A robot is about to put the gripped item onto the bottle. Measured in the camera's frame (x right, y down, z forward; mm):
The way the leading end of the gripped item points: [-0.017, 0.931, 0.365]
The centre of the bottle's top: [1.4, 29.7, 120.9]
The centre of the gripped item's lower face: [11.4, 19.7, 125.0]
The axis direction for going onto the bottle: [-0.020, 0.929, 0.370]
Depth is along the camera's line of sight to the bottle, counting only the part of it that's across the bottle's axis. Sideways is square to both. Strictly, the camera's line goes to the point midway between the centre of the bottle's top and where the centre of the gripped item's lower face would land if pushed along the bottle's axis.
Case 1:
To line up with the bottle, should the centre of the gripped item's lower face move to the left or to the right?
Left

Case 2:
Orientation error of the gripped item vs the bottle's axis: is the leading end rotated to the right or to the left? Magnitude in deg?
0 degrees

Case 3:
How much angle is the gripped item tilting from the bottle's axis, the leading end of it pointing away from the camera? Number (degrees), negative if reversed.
0

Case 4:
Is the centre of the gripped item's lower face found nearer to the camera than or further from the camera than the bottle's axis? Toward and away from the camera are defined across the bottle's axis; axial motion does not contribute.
Further
